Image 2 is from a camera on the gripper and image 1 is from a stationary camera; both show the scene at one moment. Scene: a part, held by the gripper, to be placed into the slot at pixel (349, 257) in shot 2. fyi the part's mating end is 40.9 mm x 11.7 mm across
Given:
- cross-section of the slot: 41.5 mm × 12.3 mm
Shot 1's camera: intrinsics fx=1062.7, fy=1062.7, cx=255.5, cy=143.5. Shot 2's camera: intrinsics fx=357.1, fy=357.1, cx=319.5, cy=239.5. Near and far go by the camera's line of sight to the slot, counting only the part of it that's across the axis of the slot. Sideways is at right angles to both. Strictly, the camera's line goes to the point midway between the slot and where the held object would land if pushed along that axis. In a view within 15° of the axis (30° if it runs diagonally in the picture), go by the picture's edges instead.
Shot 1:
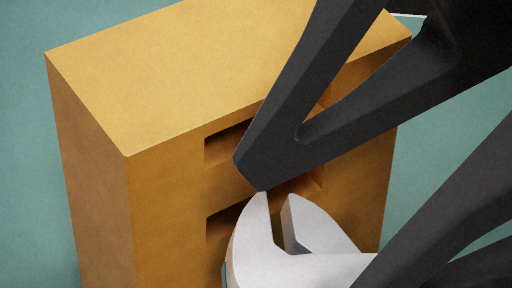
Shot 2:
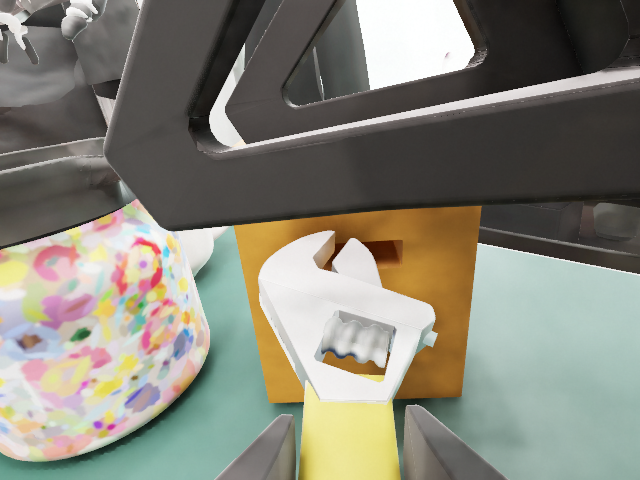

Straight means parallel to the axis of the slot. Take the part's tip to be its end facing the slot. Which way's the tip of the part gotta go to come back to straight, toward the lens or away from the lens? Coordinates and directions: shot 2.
Away
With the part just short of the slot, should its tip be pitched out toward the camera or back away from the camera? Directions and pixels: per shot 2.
Back away from the camera
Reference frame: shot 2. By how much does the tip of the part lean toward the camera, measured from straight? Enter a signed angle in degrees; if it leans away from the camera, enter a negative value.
13°
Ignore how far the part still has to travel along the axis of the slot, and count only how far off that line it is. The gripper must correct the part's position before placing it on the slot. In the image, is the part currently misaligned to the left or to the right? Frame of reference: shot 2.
To the left
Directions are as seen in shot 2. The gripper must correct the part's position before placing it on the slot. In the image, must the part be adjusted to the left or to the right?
To the right
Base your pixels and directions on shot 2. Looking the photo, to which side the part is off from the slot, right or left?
Left
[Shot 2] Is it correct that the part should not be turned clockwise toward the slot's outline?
Yes
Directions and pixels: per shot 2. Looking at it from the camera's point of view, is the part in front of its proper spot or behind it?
front
